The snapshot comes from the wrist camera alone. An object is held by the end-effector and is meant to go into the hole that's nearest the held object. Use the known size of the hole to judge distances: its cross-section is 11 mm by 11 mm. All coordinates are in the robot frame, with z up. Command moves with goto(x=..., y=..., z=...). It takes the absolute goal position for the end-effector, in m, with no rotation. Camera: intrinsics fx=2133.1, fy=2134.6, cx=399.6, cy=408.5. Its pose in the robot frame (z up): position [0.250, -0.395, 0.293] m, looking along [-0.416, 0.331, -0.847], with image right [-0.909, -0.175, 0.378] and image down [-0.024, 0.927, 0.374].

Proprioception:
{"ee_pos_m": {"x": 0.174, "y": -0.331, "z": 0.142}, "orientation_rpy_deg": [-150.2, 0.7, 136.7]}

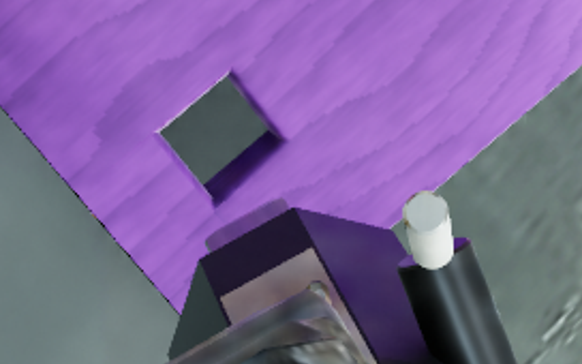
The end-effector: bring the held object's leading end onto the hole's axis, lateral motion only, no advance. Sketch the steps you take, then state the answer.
Now at {"x": 0.174, "y": -0.331, "z": 0.142}
Move by {"x": -0.003, "y": -0.005, "z": 0.000}
x: 0.174 - 0.003 = 0.171
y: -0.331 - 0.005 = -0.336
z: 0.142 + 0.000 = 0.142
=> goto(x=0.171, y=-0.336, z=0.142)

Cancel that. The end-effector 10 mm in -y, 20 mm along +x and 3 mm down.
goto(x=0.194, y=-0.341, z=0.139)
